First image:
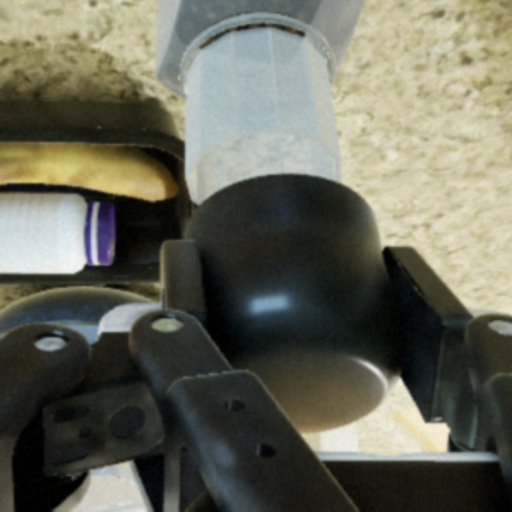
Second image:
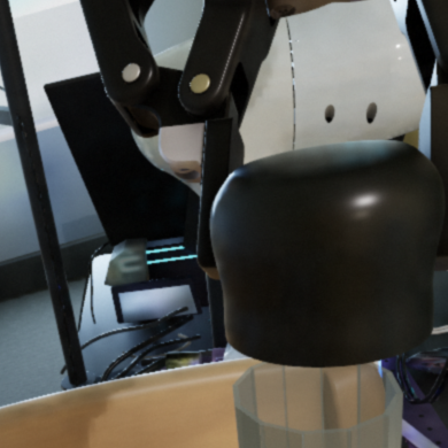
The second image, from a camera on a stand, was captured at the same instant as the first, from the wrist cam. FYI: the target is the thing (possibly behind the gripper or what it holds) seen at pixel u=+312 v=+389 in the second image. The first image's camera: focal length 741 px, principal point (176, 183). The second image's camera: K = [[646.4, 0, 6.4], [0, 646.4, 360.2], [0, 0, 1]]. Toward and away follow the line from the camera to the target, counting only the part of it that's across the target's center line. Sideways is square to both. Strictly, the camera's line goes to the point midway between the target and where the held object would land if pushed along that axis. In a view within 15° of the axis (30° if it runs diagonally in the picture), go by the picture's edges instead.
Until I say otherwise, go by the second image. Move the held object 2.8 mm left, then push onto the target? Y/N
No. Tilt the held object's back end 4° to the near side, pivoting on its leading end. Then make that move, and push it straight on.
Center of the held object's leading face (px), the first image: (280, 238)
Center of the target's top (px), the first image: (263, 181)
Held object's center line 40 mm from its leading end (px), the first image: (293, 392)
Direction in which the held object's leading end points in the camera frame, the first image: [0.02, -0.74, 0.67]
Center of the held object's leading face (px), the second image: (322, 326)
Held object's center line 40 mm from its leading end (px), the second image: (317, 164)
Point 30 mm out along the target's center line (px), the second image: (308, 284)
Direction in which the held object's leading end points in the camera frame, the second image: [0.22, 0.90, 0.38]
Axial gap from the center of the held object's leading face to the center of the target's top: 18.2 mm
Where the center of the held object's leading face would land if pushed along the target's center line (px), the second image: (324, 387)
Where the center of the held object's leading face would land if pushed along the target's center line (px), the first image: (275, 179)

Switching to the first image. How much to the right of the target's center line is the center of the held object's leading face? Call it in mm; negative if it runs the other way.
2.9

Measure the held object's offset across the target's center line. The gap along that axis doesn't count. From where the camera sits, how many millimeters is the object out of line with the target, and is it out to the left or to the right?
2.9 mm, to the right
